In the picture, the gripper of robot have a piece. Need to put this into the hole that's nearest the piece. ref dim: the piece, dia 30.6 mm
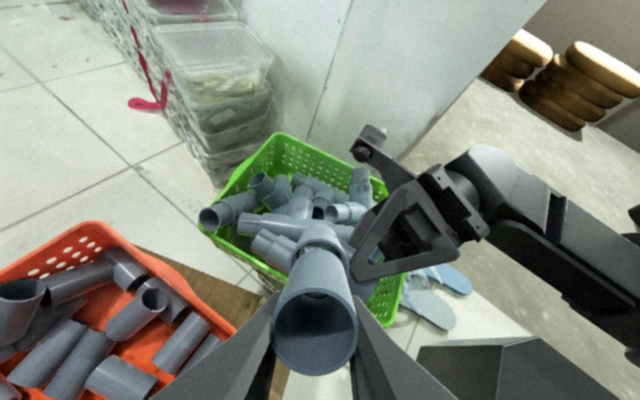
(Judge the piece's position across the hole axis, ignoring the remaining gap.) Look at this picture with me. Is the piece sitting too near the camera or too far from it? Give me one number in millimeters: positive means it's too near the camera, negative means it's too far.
-1.5 mm
